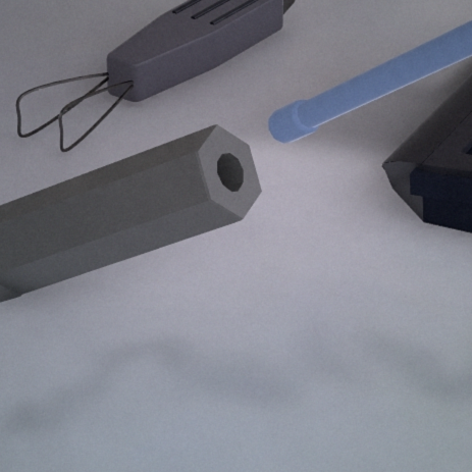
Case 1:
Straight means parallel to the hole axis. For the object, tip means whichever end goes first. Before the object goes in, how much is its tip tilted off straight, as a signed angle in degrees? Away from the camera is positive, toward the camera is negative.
+8°
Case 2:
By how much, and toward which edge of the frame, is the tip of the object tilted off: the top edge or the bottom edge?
5° toward the bottom edge
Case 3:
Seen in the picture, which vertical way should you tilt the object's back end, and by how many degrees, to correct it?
Down, 5°
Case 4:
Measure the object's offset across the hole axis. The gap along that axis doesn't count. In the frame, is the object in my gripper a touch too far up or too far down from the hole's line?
up
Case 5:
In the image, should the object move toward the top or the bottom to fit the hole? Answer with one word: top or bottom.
bottom
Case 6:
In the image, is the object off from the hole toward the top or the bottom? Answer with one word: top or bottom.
top
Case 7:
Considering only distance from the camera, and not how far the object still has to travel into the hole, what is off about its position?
It is too close to the camera
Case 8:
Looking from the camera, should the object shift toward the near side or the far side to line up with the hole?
Far side
